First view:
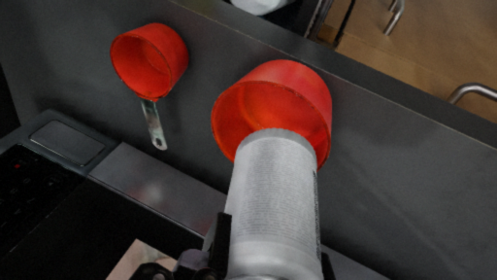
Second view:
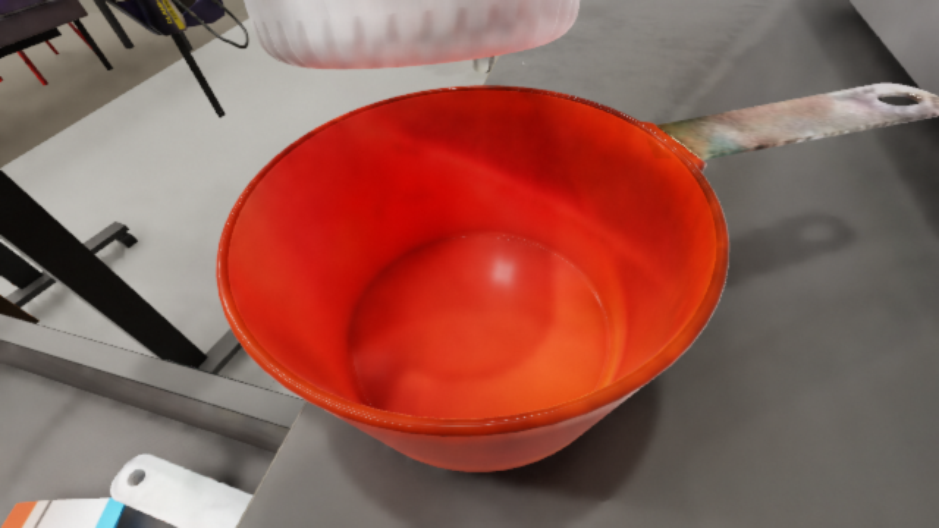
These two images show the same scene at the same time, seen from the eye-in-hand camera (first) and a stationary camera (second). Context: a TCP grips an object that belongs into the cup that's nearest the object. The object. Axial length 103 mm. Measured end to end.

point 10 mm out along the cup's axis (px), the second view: [461, 151]
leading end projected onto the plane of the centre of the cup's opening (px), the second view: [440, 157]
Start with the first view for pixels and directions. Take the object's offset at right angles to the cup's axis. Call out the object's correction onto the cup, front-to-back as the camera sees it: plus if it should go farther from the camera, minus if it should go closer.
+9.5 mm
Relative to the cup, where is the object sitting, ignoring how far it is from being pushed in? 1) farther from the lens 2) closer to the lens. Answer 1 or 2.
2
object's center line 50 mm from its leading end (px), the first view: [270, 218]
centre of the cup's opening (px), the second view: [465, 195]
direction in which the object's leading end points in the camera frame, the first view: [0.12, -0.64, 0.76]
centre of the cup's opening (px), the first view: [267, 137]
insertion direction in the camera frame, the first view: [0.36, -0.60, 0.71]
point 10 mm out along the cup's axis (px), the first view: [262, 145]
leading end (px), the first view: [275, 156]
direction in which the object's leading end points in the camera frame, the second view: [0.07, 0.82, 0.57]
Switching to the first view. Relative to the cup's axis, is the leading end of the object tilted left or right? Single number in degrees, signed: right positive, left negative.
-13
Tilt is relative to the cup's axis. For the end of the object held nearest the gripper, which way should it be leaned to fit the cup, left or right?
left
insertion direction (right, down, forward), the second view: [0.07, 0.66, 0.75]
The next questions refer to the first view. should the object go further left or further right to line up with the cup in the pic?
further left
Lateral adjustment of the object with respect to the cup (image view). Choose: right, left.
Left
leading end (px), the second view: [423, 44]
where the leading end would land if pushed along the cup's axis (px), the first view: [285, 135]
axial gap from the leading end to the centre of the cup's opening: 23.3 mm
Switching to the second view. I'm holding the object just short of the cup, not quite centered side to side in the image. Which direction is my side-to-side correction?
Rightward.
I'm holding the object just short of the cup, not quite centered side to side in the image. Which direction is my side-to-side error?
Leftward.
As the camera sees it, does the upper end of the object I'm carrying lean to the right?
Yes
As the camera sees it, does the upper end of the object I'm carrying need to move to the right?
No
